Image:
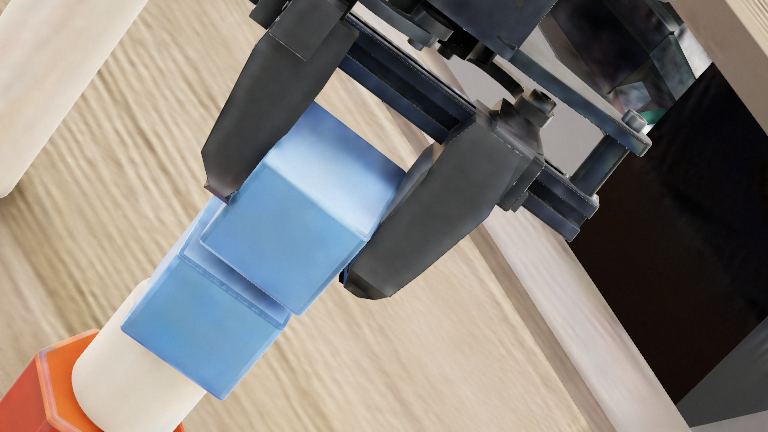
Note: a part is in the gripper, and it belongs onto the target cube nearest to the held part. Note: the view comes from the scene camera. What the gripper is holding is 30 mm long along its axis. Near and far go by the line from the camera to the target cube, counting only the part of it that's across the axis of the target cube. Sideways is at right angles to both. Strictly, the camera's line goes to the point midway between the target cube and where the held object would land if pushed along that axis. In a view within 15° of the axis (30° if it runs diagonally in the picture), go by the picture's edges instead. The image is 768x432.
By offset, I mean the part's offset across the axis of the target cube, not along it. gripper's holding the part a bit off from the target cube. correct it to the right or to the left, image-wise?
to the left

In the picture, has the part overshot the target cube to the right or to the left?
It has overshot to the right.

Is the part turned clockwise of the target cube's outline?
Yes.

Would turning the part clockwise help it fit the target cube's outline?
No.

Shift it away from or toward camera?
Toward

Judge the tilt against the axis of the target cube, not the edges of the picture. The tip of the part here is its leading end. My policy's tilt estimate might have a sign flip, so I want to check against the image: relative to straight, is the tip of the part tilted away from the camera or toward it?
The tip is tilted away from the camera.

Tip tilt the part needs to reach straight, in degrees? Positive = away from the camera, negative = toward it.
-2.2°
